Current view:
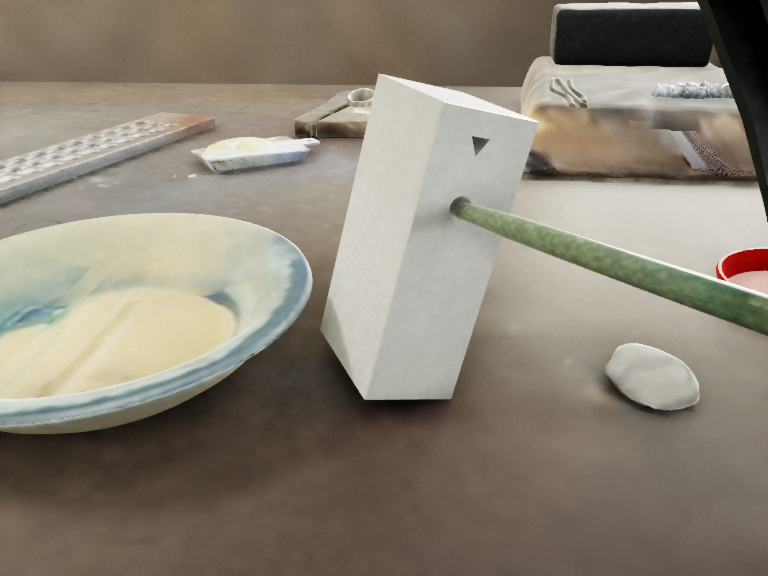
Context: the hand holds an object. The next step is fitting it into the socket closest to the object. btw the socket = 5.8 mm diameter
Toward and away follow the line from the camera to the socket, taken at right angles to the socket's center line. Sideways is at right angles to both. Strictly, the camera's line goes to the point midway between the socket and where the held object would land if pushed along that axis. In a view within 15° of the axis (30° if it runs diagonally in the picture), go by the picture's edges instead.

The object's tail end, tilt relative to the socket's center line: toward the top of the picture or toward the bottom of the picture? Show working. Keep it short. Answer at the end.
Leading end at (460, 209)
50 mm back along its center line: (600, 257)
If it were straight, that would be at (591, 301)
The difference has a component of 40.5 px toward the top of the picture
At about 5.84 px/mm, that's 40.5 / 5.84 = 6.9 mm
Its tail end leans asin(6.9 / 50) = 8° that way, so its leading end points toward the bottom of the picture
Answer: Up
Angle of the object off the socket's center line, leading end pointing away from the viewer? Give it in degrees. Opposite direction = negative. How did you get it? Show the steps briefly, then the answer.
Leading end at (460, 209)
50 mm back along its center line: (600, 257)
If it were straight, that would be at (591, 301)
The difference has a component of 16.1 px toward the viewer
At about 4.05 px/mm, that's 16.1 / 4.05 = 4.0 mm
Its tail end leans asin(4.0 / 50) = 5° that way, so its leading end points away from the viewer
Answer: +5
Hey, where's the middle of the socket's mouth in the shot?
(460, 208)
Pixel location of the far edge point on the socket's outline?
(469, 213)
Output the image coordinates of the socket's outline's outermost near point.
(452, 202)
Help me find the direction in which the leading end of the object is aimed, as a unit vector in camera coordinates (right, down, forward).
[-0.39, -0.27, 0.88]
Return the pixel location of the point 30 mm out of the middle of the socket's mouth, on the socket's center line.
(530, 255)
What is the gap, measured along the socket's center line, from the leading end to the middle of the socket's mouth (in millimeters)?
0.3
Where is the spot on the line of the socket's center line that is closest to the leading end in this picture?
(461, 208)
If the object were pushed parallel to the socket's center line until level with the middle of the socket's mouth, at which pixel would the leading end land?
(459, 209)
